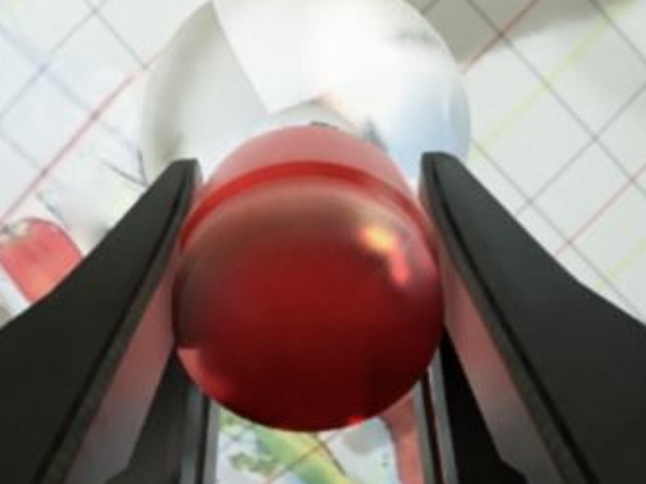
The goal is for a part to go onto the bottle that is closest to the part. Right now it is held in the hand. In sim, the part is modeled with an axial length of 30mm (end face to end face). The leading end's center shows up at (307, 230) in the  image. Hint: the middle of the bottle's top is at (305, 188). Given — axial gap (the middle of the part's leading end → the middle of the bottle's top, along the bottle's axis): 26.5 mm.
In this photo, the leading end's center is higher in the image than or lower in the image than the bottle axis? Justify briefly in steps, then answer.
Leading end at (307, 230), bottle at (305, 188)
Gap along the axis ≈ 26.5 mm
Pushed straight on, it lands at (307, 178)
Its miss has a component of 9.7 px toward the top of the picture
Scale that way ≈ 6.01 px/mm
Offset = 9.7 / 6.01 = 1.6 mm
Answer: higher
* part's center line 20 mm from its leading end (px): (307, 288)
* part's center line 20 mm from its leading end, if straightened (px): (308, 289)
